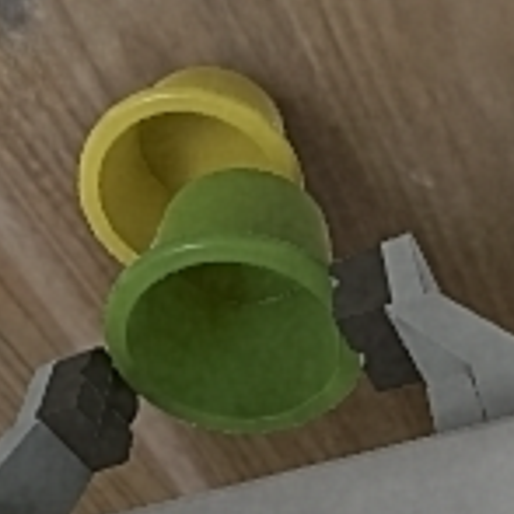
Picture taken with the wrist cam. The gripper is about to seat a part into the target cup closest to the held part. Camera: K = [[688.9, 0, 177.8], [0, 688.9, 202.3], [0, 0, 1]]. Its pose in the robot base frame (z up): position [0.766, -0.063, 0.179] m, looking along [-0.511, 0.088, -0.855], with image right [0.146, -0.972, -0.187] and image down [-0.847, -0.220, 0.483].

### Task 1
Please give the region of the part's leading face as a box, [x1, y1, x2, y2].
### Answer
[162, 167, 328, 302]

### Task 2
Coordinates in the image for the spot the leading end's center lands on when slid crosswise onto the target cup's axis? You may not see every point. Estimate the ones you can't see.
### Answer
(183, 206)

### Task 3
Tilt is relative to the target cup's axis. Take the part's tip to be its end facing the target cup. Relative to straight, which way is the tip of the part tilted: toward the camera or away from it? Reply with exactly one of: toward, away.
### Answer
toward

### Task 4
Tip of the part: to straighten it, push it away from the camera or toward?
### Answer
Away

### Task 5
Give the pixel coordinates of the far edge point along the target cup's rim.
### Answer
(168, 271)

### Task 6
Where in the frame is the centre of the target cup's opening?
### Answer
(186, 198)

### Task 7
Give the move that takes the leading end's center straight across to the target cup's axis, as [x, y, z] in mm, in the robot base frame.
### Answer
[5.0, 15.4, 0.0]

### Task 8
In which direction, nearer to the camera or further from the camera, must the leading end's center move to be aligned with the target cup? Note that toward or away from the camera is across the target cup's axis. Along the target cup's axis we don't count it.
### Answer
Nearer

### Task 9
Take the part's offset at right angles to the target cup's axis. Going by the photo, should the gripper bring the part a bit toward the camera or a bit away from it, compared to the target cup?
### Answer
A bit toward the camera, 4.1 mm.

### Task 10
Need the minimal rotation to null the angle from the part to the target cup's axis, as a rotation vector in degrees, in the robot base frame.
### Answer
[-3, 3, 0]

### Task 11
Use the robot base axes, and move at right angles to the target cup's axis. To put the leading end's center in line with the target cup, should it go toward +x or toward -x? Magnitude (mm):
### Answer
5.0 mm +x

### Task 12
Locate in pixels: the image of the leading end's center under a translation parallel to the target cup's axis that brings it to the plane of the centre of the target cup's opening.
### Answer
(245, 229)

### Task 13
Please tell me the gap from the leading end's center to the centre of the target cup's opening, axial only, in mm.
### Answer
4.1

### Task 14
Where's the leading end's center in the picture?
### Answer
(243, 238)

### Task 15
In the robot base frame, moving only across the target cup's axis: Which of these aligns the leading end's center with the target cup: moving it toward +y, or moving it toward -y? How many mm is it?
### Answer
15.4 mm +y
